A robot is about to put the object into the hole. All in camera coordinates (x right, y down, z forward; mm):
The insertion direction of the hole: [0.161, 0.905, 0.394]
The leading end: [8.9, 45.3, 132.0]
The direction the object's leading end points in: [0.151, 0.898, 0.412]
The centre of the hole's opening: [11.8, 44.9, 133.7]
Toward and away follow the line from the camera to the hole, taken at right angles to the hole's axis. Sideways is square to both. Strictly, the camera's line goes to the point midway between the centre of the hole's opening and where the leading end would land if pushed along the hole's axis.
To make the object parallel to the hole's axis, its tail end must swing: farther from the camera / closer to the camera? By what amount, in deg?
1 degree farther

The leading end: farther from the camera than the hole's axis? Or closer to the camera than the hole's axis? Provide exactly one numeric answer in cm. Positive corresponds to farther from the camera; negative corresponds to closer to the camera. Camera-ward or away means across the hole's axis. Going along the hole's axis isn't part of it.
-0.16

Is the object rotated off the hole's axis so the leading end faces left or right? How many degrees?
0 degrees

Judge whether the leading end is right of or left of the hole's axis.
left
